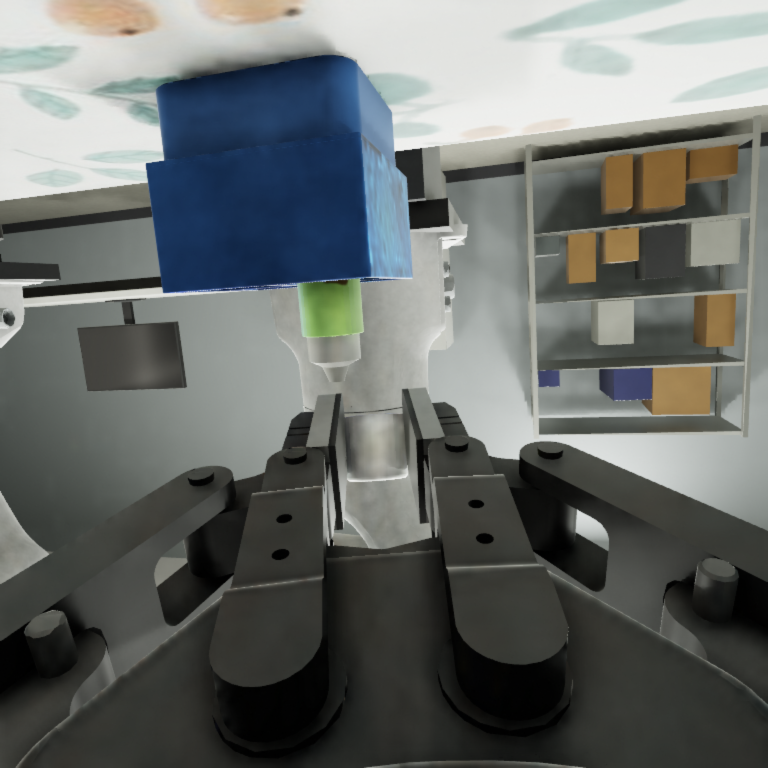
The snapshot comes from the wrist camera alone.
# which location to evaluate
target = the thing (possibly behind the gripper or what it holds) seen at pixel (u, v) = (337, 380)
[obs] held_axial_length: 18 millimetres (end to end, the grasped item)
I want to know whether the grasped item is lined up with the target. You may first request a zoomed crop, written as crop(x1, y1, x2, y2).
crop(280, 320, 440, 480)
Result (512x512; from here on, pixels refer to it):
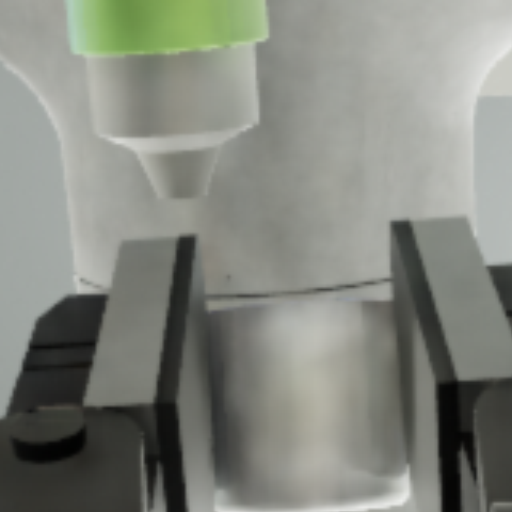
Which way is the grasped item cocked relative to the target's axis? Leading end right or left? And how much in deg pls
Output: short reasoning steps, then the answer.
Leading end at (298, 307)
10 mm back along its center line: (305, 417)
If it were straight, that would be at (306, 412)
The difference has a component of 1.8 px left
At about 10.89 px/mm, that's 1.8 / 10.89 = 0.2 mm
Its back end leans asin(0.2 / 10) = 1° that way, so its leading end points right
So: 1° right
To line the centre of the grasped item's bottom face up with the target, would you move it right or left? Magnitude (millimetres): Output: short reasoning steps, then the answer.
Leading end at (298, 307), target at (182, 195)
Gap along the axis ≈ 10.9 mm
Pushed straight on, it lands at (289, 190)
Its miss has a component of 107.0 px right
Scale that way ≈ 10.99 px/mm
Offset = 107.0 / 10.99 = 9.7 mm
So: 9.7 mm left
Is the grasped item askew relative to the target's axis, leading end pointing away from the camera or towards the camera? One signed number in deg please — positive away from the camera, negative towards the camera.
16
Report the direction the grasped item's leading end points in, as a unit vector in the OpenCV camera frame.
[-0.07, -0.99, 0.12]
